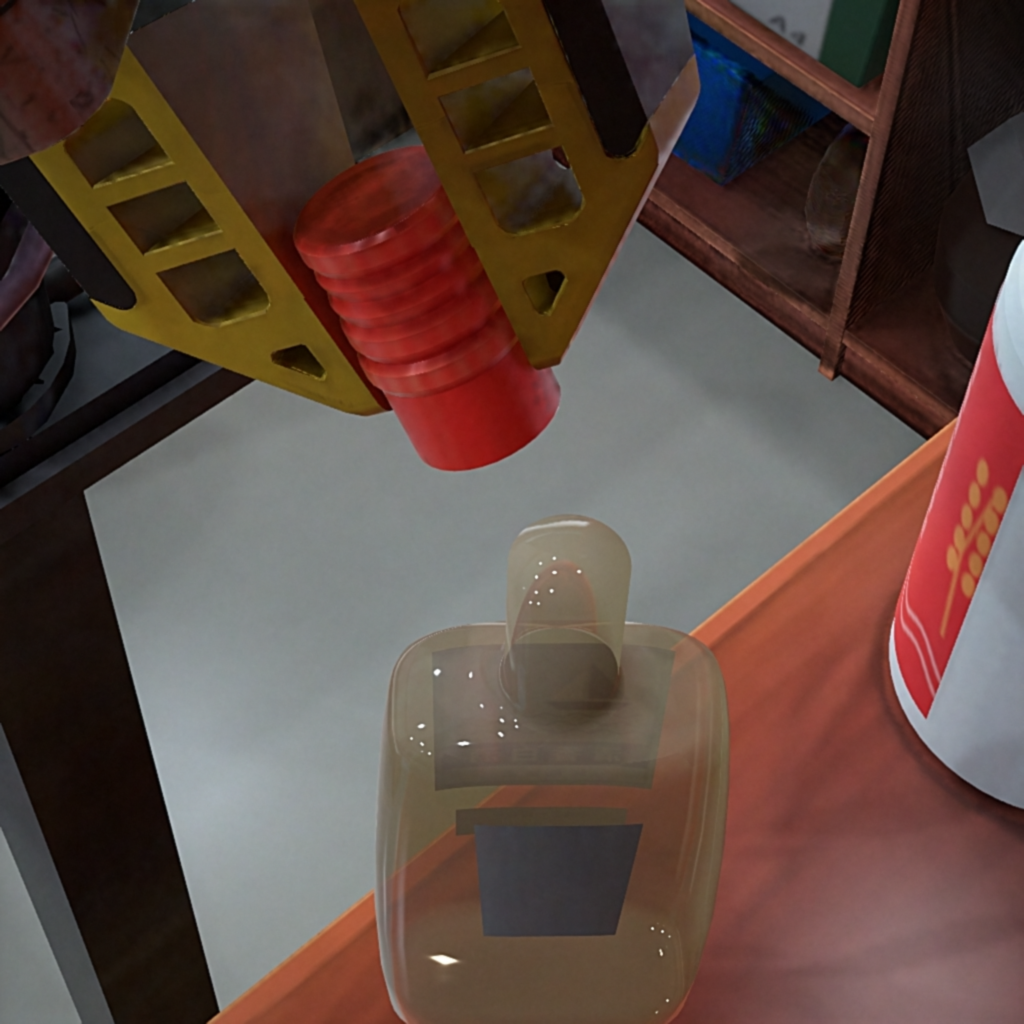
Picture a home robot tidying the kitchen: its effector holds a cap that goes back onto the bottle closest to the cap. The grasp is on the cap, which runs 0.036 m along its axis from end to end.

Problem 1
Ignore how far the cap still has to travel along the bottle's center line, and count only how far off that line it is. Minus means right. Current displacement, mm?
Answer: 12.2 mm
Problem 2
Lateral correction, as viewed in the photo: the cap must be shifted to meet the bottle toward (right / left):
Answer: Right
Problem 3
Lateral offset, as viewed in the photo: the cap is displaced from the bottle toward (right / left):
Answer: Left
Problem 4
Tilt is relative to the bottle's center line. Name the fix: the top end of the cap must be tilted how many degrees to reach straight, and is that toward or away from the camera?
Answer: 15 degrees toward the camera
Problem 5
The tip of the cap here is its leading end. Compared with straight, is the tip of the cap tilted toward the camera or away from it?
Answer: The tip is tilted 15° toward the camera.
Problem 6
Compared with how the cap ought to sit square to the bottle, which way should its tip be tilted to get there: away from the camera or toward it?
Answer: Away from the camera
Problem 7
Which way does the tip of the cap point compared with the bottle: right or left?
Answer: Right
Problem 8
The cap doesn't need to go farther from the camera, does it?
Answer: Yes, it does.
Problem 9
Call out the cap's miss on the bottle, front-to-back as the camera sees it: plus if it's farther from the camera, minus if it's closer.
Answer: -4.1 mm
